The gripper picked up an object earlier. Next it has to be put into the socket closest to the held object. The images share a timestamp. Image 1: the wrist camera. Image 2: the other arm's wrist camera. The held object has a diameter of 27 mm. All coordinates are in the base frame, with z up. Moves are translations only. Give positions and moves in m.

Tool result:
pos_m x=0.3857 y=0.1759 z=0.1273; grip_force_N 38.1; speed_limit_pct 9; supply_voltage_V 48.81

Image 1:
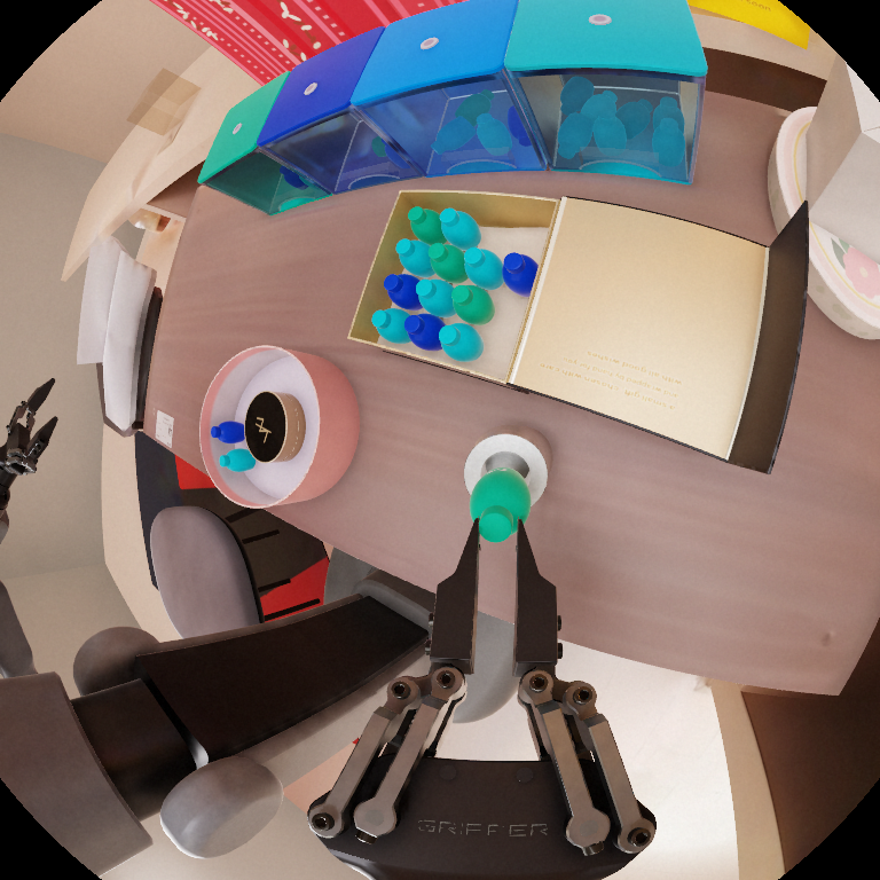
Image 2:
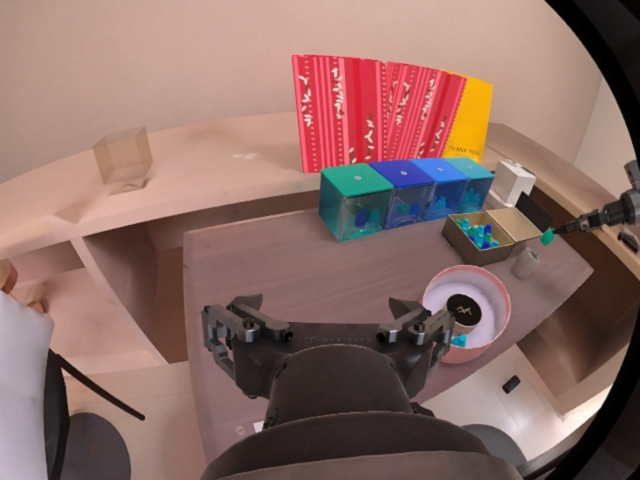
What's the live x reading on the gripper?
0.3857 m
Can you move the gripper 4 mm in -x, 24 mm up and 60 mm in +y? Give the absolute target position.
x=0.3817 y=0.2359 z=0.1513
